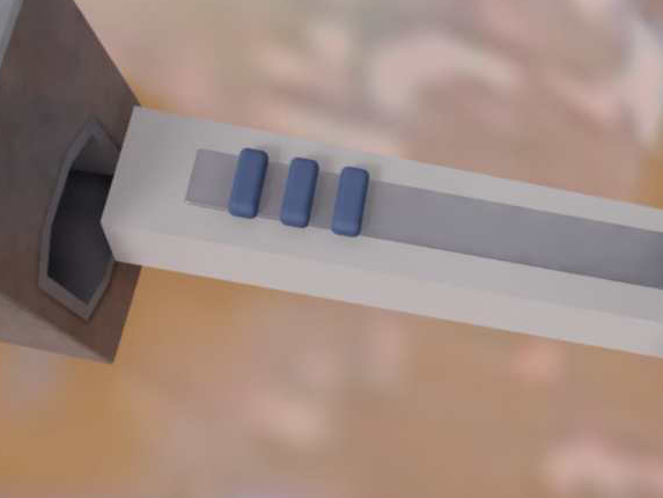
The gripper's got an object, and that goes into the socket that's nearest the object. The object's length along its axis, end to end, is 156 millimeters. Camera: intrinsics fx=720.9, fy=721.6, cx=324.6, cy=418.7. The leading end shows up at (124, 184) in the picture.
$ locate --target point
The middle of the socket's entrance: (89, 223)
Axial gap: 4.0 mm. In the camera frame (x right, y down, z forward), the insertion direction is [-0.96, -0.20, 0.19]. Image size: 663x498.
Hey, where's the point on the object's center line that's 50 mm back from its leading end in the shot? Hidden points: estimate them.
(469, 246)

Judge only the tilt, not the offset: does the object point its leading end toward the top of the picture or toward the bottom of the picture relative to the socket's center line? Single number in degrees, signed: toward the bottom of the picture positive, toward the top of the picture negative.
-1

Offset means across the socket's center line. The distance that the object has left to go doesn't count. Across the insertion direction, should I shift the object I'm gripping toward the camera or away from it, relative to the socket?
I should shift it toward the camera.

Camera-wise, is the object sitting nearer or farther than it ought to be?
farther

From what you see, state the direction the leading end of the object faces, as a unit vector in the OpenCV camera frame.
[-0.99, -0.17, -0.02]

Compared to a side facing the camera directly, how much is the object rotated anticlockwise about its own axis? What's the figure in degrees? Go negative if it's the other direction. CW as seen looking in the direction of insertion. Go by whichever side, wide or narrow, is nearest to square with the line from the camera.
-33

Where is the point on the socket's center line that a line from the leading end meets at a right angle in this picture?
(114, 227)

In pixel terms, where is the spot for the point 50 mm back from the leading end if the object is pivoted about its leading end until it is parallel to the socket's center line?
(476, 238)

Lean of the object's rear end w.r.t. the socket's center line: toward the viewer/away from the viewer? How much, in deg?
away, 12°

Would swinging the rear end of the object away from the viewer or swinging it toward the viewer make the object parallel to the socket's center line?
toward

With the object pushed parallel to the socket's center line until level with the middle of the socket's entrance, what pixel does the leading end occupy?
(99, 180)
